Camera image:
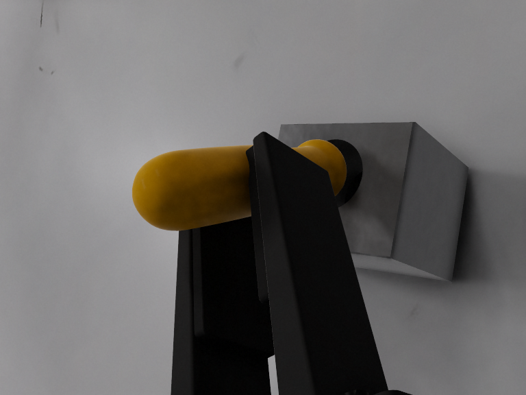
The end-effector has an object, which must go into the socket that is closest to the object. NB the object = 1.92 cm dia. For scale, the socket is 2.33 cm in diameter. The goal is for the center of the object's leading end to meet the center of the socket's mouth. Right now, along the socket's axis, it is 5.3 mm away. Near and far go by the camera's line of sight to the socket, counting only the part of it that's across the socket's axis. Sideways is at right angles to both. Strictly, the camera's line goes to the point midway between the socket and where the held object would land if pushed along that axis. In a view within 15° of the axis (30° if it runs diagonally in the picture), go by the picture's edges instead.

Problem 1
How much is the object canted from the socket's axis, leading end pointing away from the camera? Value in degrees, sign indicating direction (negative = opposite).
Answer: 13
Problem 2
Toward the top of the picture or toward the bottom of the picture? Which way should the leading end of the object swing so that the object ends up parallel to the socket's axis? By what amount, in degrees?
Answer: 16° down
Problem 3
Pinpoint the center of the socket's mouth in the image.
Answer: (329, 174)
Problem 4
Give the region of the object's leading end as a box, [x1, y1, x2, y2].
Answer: [293, 139, 348, 201]
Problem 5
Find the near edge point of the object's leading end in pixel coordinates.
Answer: (346, 182)
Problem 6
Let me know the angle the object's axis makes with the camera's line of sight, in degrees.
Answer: 28
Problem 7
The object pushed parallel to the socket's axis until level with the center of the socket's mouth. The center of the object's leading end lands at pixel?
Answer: (328, 175)
